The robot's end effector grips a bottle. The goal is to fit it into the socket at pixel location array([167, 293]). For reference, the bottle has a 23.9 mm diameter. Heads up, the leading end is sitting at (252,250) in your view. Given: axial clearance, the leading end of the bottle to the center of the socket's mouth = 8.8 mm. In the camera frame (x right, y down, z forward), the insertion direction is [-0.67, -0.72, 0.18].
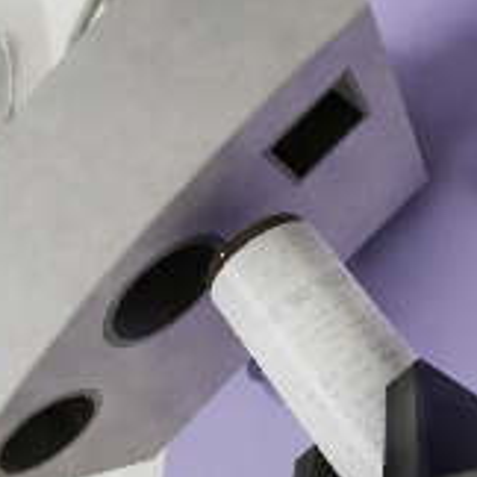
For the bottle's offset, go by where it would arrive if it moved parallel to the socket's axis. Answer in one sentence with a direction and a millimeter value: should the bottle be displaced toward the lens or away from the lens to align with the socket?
It should be displaced 7 mm away from the lens.
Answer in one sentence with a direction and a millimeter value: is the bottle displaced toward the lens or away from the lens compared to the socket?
It is displaced 7 mm toward the lens.
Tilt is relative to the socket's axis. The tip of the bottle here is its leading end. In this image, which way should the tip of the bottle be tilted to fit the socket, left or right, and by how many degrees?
Left, 6 degrees
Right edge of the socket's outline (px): (217,247)
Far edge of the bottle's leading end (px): (264,270)
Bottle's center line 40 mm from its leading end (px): (377,414)
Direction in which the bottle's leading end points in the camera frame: [-0.59, -0.77, 0.22]
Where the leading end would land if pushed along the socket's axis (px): (225,221)
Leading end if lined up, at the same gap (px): (192,322)
